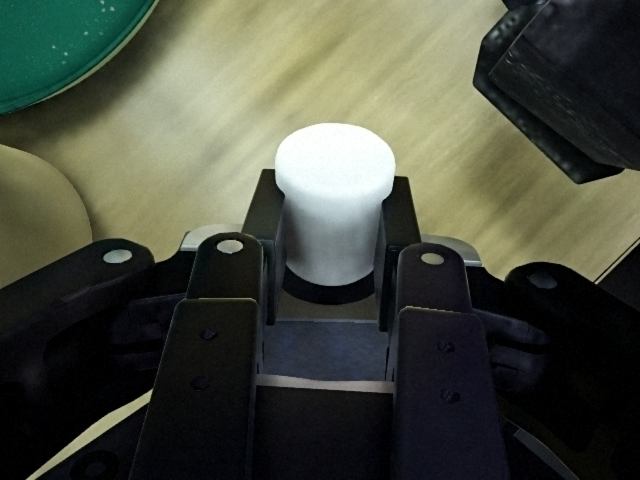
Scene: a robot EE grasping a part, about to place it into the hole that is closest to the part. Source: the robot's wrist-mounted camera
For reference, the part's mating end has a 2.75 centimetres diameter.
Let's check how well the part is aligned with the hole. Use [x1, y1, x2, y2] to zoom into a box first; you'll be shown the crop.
[170, 70, 470, 370]
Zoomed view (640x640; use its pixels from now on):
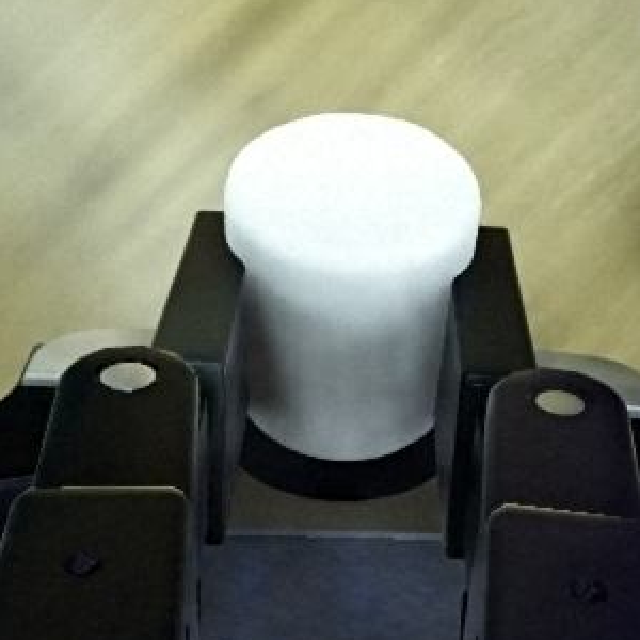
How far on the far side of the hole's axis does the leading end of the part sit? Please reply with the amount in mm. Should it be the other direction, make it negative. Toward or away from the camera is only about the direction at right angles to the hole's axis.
-4.6
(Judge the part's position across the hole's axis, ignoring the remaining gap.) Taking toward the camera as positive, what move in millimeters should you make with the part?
-4.6 mm
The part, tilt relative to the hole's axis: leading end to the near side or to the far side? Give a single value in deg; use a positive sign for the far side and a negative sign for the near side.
16
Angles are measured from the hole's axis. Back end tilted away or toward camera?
toward
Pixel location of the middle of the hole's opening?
[338, 436]
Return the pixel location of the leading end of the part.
[342, 388]
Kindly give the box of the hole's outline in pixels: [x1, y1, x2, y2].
[224, 380, 450, 501]
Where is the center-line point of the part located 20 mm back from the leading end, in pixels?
[348, 266]
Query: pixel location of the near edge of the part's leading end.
[338, 468]
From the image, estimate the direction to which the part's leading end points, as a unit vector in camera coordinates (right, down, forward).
[-0.02, 0.71, 0.70]
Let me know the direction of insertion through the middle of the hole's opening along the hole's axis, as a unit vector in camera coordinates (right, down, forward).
[-0.03, 0.88, 0.48]
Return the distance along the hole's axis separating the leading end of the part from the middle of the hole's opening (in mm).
10.0
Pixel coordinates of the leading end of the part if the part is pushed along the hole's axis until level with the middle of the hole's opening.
[338, 455]
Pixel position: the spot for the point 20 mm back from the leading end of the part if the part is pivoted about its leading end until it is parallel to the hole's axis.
[349, 241]
